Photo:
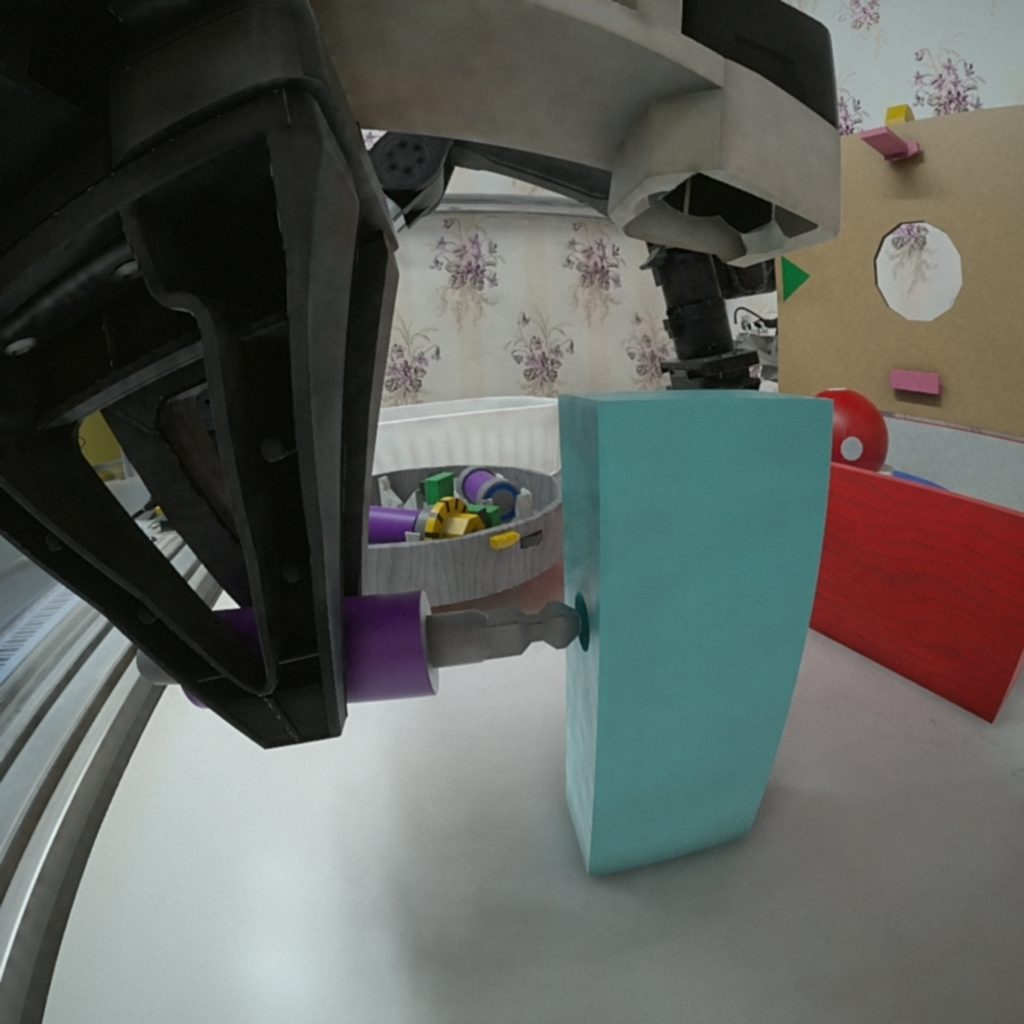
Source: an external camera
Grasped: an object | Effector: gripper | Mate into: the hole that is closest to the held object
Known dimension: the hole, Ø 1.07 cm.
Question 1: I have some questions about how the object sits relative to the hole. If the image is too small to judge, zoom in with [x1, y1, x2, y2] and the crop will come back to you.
[410, 500, 660, 750]
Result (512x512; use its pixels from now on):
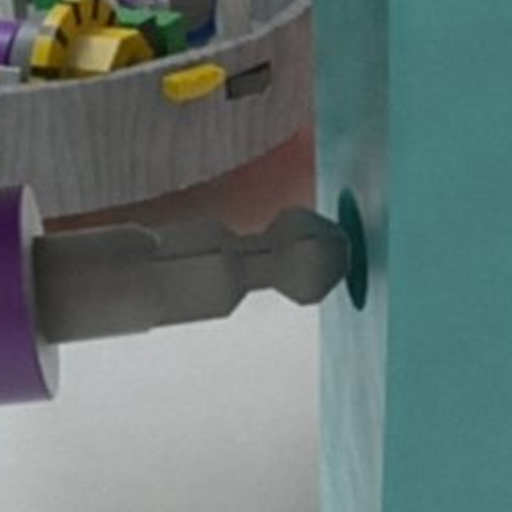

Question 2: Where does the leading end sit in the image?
(346, 248)

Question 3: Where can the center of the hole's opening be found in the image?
(352, 248)

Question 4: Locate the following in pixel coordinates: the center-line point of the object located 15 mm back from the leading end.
(164, 275)

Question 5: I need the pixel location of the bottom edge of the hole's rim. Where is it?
(359, 311)

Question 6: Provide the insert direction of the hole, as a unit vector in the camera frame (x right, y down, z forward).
[0.99, -0.09, 0.10]

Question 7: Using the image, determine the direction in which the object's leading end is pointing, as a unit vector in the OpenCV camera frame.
[0.99, -0.13, 0.08]

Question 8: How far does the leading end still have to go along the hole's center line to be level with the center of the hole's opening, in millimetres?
0.8 mm

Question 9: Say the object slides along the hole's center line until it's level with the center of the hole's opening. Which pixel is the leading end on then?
(355, 246)

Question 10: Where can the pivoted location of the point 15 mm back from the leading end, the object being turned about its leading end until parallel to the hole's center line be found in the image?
(163, 269)

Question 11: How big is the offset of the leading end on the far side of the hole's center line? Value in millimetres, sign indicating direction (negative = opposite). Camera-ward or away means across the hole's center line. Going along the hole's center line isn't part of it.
-1.5

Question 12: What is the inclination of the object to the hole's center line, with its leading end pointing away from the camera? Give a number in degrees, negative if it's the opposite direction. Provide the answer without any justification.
-2

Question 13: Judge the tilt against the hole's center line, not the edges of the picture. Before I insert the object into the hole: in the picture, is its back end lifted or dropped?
Dropped
